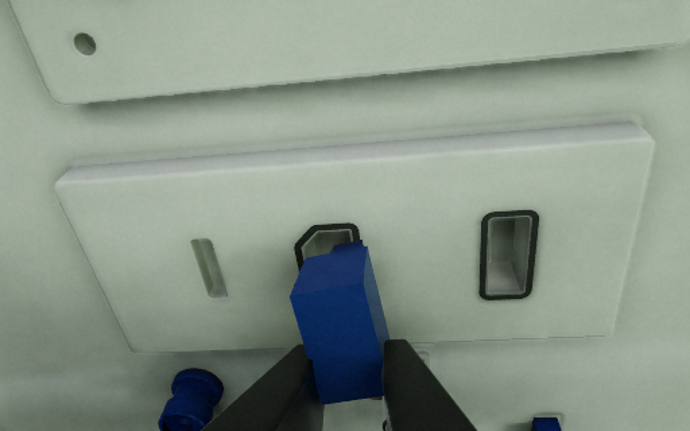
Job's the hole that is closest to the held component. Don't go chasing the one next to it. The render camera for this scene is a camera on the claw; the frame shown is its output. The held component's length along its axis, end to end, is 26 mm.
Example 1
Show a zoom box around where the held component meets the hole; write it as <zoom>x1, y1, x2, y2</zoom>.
<zoom>230, 140, 500, 410</zoom>
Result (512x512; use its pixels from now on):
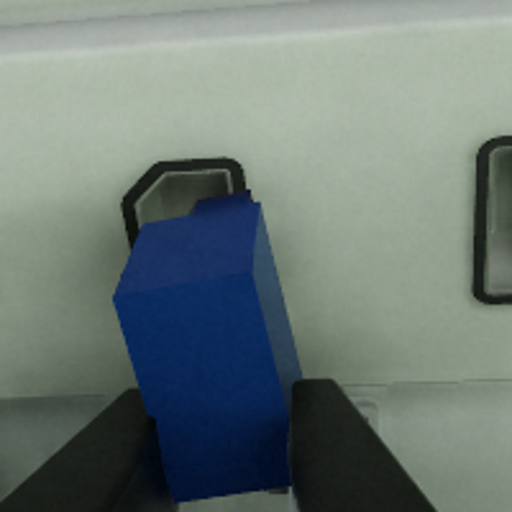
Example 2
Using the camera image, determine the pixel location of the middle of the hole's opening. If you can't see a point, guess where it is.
[193, 244]
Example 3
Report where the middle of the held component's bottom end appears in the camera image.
[232, 264]
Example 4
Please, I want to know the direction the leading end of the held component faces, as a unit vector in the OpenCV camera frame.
[0.08, -0.30, 0.95]
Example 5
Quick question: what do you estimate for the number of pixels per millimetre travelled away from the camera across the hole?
6.9
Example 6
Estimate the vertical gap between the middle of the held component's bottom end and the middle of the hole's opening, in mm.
2.6 mm
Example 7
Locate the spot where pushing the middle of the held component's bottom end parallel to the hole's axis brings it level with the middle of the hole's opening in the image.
[233, 249]
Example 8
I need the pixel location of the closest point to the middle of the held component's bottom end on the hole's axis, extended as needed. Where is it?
[191, 258]
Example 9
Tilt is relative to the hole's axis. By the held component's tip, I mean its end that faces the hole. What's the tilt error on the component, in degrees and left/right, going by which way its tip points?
3° right
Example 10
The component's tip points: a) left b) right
b
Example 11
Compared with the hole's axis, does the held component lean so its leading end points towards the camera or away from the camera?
away
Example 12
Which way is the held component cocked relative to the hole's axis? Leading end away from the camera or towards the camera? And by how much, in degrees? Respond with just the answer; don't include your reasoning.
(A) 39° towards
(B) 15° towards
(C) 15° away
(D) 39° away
C
